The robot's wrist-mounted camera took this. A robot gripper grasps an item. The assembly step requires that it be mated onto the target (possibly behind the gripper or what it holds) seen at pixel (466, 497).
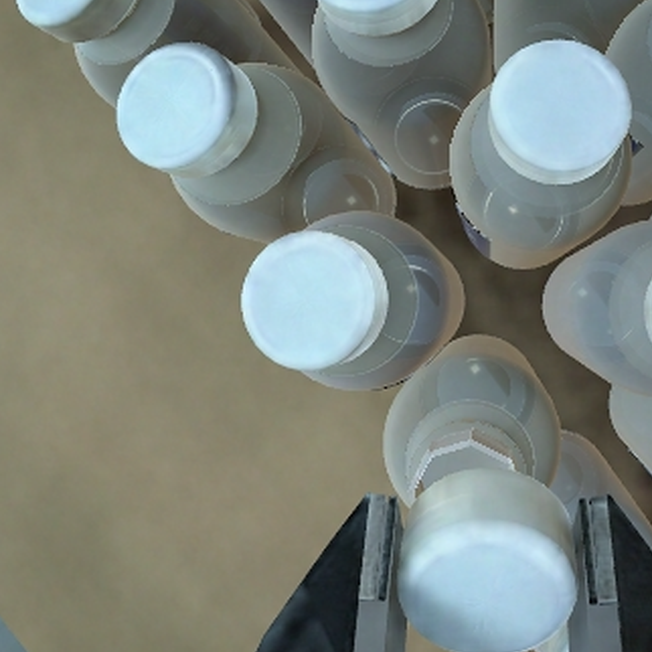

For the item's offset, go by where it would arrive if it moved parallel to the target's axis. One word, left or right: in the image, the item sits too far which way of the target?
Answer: right

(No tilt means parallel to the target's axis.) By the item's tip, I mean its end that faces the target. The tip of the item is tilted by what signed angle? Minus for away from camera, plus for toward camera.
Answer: +19.2°

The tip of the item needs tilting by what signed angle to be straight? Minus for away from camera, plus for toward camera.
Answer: -19.2°

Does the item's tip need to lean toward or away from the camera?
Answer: It needs to lean away from the camera.
